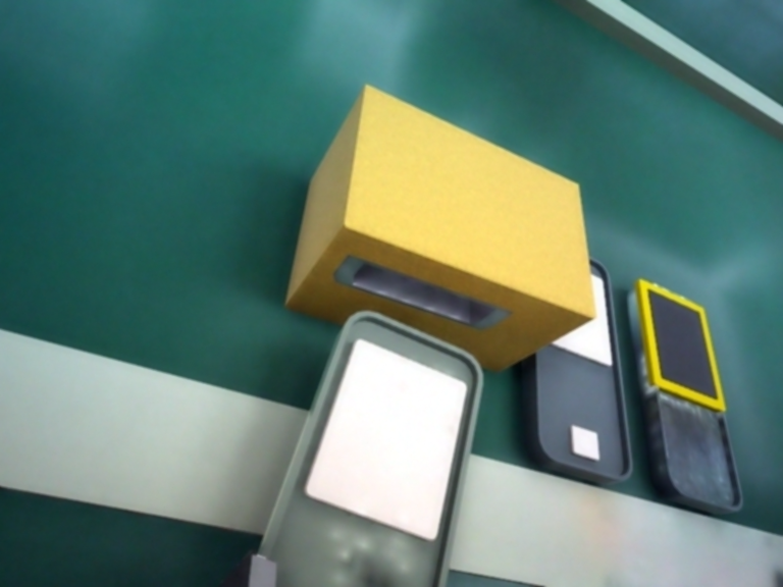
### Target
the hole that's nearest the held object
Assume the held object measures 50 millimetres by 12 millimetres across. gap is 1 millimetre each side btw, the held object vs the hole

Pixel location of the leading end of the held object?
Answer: (415, 338)

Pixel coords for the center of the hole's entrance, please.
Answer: (423, 296)

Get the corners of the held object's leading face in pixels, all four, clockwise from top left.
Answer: (364, 307), (476, 355), (461, 366), (354, 321)

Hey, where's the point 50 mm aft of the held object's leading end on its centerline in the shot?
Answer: (375, 482)

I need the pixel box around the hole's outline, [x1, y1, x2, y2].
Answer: [351, 265, 496, 322]

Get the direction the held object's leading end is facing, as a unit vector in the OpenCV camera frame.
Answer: [0.25, -0.80, 0.54]

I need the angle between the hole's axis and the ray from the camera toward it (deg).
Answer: 58°

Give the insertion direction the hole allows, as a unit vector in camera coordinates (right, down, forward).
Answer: [0.08, -0.85, 0.53]

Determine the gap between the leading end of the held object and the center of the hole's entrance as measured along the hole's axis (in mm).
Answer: 14.7 mm

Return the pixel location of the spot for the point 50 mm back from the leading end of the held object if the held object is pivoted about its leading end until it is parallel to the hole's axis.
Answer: (406, 489)

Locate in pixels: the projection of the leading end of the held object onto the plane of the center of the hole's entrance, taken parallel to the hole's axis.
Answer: (417, 301)

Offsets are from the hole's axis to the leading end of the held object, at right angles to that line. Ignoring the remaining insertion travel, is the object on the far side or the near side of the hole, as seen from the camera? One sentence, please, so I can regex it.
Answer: It is on the far side.

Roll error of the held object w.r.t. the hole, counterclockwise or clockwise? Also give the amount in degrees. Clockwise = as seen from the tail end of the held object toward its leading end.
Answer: Counterclockwise, 6°

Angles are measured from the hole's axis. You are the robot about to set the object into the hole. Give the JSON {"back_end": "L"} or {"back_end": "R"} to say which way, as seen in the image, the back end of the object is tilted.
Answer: {"back_end": "L"}

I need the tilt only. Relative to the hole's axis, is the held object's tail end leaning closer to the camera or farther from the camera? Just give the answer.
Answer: Closer

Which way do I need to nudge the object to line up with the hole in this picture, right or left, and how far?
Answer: Right, 2.0 mm

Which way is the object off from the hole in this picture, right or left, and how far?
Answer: Left, 2.0 mm

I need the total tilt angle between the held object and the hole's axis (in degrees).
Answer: 11°
